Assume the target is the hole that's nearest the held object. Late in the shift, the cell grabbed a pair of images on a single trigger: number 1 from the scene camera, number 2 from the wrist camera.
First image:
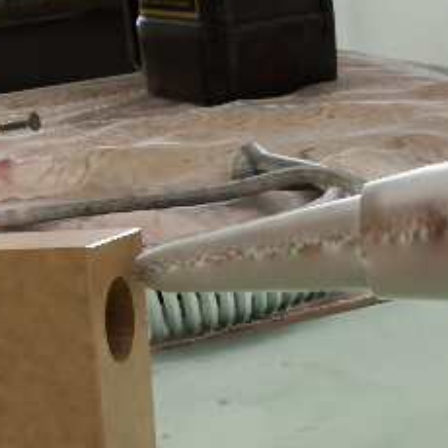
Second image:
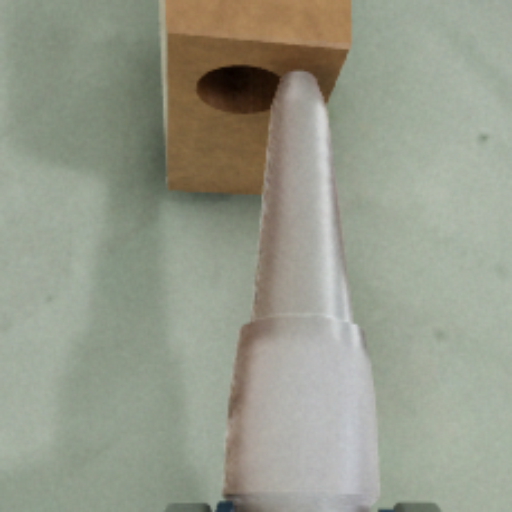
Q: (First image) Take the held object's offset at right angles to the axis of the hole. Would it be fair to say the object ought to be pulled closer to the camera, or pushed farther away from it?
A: pulled

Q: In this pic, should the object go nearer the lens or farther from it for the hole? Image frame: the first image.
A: Nearer

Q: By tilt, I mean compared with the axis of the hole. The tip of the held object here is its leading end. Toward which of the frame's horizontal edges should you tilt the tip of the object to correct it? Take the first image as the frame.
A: Toward the top edge

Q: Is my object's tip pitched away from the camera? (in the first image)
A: Yes.

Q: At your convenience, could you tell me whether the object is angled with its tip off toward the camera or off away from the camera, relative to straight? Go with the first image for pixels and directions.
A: Away
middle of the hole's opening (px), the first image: (120, 320)
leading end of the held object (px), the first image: (141, 271)
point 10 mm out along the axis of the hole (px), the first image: (186, 318)
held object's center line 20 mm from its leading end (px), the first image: (269, 254)
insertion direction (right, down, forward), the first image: [-0.96, 0.03, 0.27]
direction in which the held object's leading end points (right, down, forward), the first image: [-0.94, 0.12, 0.32]
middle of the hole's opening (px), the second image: (242, 91)
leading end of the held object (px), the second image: (298, 82)
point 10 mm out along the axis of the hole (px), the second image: (245, 162)
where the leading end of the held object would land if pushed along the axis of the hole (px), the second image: (298, 70)
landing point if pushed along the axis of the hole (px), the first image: (132, 271)

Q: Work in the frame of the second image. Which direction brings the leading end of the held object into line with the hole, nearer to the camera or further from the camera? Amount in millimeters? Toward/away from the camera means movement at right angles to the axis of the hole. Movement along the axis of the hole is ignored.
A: 5 mm further

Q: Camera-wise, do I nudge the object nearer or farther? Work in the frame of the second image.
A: farther
